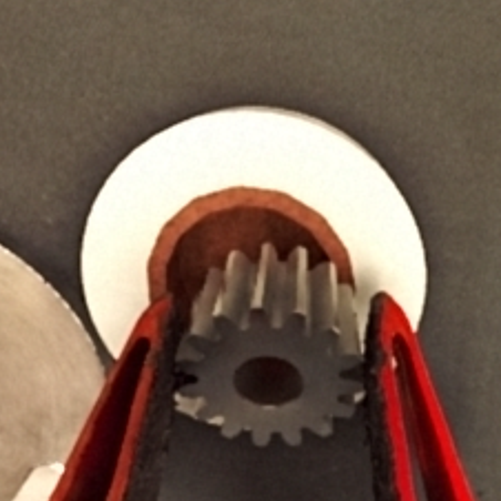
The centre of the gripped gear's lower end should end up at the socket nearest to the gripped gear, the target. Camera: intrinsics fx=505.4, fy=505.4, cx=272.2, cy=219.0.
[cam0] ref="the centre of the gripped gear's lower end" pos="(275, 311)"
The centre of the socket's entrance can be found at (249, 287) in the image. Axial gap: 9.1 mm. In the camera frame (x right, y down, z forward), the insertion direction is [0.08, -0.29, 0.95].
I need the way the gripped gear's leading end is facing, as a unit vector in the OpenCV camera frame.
[0.07, -0.47, 0.88]
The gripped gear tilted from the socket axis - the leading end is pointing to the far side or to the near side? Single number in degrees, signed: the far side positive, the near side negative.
-11
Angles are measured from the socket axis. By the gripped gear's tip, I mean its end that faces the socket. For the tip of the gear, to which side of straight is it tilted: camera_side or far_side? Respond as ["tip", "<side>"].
["tip", "camera_side"]
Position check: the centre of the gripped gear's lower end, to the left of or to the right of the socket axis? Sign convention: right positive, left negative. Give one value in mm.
+8
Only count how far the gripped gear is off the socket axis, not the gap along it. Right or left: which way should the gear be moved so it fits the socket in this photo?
left
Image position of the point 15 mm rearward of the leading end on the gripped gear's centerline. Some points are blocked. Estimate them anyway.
(271, 350)
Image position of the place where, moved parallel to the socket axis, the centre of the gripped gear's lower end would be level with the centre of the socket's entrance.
(277, 296)
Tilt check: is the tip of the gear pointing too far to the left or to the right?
left
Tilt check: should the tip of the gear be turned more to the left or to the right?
right
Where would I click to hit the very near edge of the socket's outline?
(266, 207)
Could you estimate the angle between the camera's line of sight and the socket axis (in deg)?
26
